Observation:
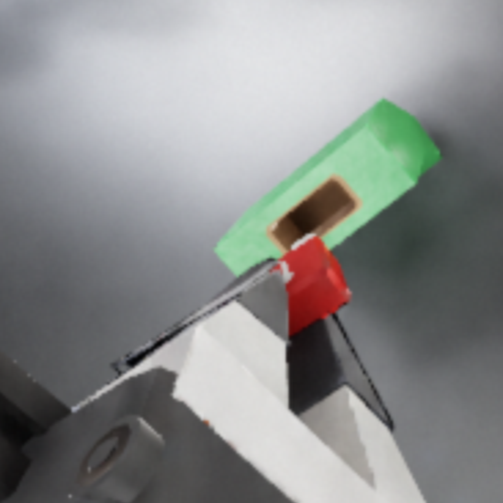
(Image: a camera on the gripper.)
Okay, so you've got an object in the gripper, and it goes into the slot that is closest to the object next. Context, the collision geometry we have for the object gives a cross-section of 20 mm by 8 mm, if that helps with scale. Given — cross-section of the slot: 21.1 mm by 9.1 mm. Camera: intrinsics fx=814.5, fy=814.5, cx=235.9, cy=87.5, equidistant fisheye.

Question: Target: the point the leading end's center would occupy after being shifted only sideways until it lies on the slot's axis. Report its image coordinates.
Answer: [270, 286]
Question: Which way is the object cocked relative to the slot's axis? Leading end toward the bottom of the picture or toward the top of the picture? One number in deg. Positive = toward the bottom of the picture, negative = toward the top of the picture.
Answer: -2
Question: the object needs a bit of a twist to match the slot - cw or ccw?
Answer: ccw
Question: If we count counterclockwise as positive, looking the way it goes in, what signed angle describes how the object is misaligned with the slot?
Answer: -9°
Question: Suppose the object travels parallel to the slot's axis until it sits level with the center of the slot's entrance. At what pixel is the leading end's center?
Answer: [318, 191]
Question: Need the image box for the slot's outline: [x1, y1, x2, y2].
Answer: [268, 176, 359, 257]
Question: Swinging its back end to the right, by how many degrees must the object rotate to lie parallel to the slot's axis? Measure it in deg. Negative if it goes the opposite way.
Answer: -19
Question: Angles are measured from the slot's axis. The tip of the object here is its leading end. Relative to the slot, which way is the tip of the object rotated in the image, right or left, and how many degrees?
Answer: Left, 19 degrees
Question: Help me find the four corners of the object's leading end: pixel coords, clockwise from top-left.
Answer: [238, 275], [310, 229], [314, 235], [242, 280]
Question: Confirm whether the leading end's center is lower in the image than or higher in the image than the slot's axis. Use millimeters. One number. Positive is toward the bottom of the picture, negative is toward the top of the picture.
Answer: -6.5
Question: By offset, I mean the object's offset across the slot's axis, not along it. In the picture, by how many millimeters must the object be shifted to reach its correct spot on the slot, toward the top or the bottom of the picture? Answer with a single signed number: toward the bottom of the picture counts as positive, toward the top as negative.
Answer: +6.5 mm
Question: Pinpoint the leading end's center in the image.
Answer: [276, 255]
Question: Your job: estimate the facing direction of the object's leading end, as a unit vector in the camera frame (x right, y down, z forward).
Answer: [-0.04, -0.22, 0.97]
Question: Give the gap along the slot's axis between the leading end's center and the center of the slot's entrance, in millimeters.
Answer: 40.6 mm
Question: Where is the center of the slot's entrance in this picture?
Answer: [312, 218]
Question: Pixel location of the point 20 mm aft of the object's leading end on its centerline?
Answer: [286, 305]
